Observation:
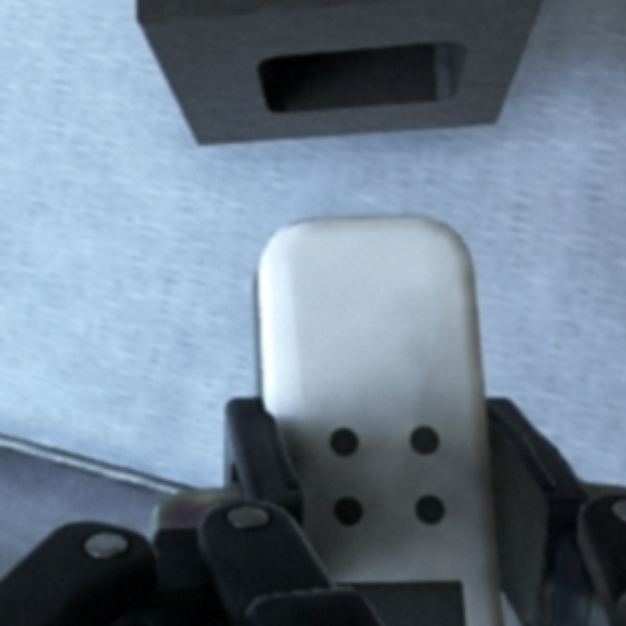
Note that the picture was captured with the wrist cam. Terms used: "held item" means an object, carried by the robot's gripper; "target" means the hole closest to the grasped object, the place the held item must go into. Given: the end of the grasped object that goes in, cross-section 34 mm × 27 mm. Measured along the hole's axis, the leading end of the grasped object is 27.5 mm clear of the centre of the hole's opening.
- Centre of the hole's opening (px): (360, 80)
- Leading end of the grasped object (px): (352, 229)
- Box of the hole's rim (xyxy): [254, 38, 470, 114]
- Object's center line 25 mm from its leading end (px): (362, 376)
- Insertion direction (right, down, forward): [-0.01, -0.97, 0.23]
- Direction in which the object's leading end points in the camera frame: [-0.02, -0.98, 0.22]
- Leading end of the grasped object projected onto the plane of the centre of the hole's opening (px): (343, 78)
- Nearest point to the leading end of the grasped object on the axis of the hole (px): (369, 230)
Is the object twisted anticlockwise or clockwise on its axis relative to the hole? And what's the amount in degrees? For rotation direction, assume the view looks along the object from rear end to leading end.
Clockwise, 10°
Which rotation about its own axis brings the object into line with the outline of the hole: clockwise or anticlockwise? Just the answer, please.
Anticlockwise
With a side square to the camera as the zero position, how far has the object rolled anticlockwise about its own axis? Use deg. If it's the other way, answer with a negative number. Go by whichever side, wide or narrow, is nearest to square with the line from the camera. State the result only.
-11
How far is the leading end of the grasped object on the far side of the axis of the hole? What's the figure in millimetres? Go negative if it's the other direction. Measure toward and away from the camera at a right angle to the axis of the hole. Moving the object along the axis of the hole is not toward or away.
-2
